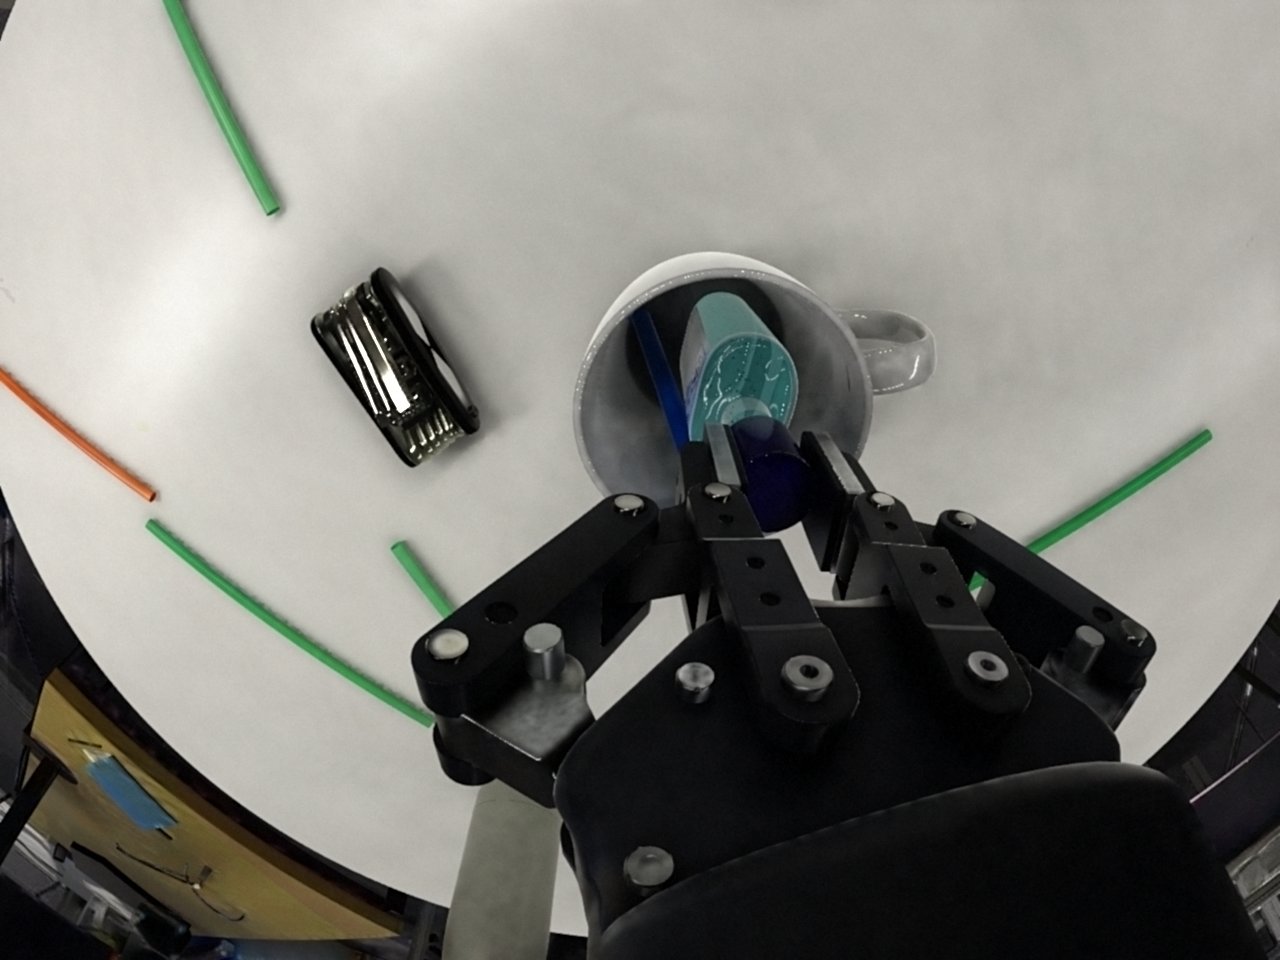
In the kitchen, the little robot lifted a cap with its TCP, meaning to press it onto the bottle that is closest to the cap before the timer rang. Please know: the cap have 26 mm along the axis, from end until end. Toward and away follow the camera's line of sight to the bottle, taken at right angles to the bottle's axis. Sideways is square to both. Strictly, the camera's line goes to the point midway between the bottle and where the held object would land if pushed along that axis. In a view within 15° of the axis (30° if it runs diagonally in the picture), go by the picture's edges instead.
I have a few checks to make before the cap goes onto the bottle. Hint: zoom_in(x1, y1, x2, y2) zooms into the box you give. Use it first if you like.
zoom_in(680, 380, 860, 560)
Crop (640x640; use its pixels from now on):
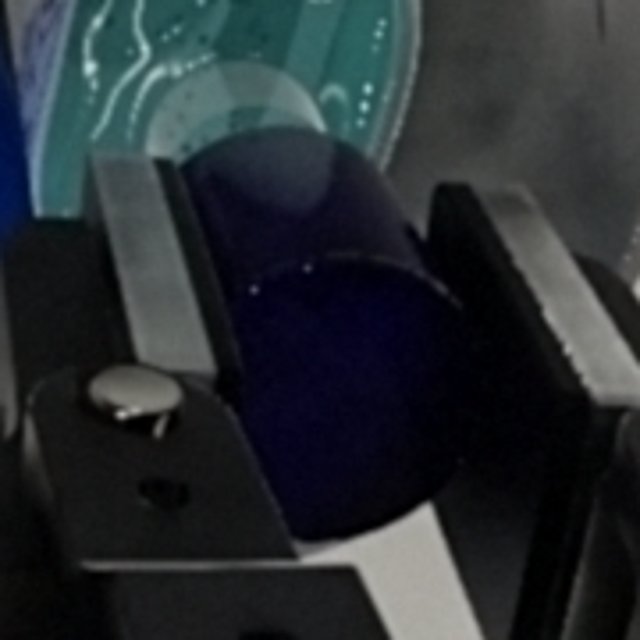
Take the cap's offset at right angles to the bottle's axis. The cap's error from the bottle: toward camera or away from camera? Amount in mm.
Away from camera, 4 mm.
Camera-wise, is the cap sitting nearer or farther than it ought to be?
farther
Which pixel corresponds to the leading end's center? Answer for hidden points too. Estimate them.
(271, 252)
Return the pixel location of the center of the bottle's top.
(239, 148)
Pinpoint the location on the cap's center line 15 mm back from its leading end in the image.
(303, 336)
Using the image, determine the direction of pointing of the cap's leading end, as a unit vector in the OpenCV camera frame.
[0.01, -0.46, 0.89]
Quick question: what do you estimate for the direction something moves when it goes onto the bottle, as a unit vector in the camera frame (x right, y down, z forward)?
[0.02, -0.46, 0.89]
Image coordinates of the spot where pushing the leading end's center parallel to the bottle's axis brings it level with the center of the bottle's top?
(249, 191)
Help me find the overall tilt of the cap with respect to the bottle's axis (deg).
0.8
